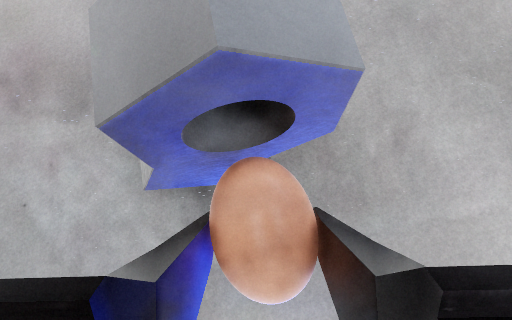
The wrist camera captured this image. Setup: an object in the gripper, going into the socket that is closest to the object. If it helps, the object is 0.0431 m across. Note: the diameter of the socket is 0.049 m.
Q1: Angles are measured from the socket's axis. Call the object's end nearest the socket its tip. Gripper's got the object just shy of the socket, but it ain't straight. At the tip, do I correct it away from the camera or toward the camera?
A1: Away
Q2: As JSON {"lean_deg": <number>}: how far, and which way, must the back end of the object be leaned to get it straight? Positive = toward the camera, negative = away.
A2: {"lean_deg": 29}
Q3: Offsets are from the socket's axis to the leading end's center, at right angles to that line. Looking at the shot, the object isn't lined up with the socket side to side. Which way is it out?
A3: Right
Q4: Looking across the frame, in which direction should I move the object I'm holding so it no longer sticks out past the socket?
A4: To the left.
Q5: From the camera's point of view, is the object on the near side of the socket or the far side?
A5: The near side.
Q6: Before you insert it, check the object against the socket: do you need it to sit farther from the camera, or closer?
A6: Farther
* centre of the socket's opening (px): (239, 130)
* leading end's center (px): (247, 158)
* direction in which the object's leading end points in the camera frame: [-0.21, -0.96, -0.19]
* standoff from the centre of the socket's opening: 15.5 mm
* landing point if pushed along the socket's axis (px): (239, 122)
